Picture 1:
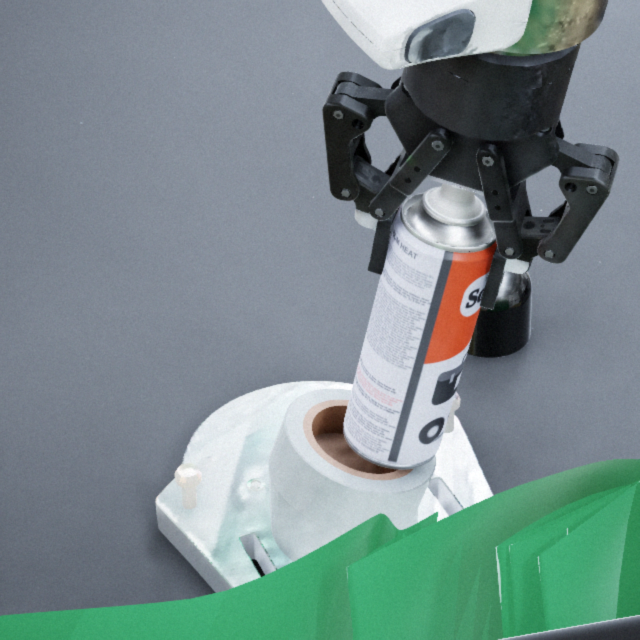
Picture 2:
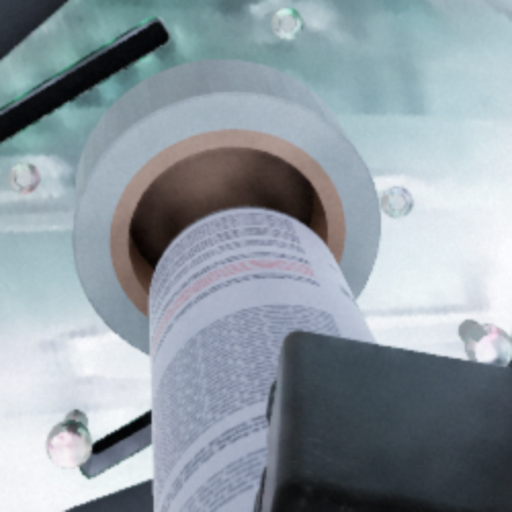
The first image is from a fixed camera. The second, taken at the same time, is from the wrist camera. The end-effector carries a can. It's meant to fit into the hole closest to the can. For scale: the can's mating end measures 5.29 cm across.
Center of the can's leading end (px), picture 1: [390, 438]
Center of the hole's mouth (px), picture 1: [361, 439]
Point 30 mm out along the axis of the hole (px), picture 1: [378, 396]
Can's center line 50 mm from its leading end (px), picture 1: [410, 365]
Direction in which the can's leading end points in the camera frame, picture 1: [-0.19, 0.79, 0.58]
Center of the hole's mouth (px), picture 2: [228, 240]
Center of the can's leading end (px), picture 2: [244, 294]
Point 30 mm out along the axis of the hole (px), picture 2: [242, 296]
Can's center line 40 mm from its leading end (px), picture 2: [261, 363]
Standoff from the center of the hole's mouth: 3.4 mm
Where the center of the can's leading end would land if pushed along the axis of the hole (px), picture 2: [243, 287]
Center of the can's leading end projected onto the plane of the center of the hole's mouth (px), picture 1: [388, 443]

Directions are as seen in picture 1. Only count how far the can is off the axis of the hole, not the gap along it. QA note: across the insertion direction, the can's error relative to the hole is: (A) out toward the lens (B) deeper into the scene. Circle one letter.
B

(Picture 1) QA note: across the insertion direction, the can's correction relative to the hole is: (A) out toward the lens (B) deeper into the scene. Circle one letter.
A

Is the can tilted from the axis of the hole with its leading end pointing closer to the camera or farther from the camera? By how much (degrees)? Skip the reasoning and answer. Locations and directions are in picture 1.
Farther, 2.8°

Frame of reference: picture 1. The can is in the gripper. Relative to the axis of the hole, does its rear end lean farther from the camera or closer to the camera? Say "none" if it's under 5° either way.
none

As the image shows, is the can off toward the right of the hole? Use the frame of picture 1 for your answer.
Yes

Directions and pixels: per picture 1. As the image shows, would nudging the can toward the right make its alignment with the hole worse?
Yes

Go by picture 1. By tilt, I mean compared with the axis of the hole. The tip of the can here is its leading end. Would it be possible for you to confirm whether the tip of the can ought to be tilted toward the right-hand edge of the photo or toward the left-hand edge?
It ought to be tilted toward the left-hand edge.

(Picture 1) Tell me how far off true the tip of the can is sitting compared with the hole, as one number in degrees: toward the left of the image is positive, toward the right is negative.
-6.1°

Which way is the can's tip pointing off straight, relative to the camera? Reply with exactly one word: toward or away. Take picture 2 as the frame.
away

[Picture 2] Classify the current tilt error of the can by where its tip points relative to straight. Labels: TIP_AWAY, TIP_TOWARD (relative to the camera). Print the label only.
TIP_AWAY
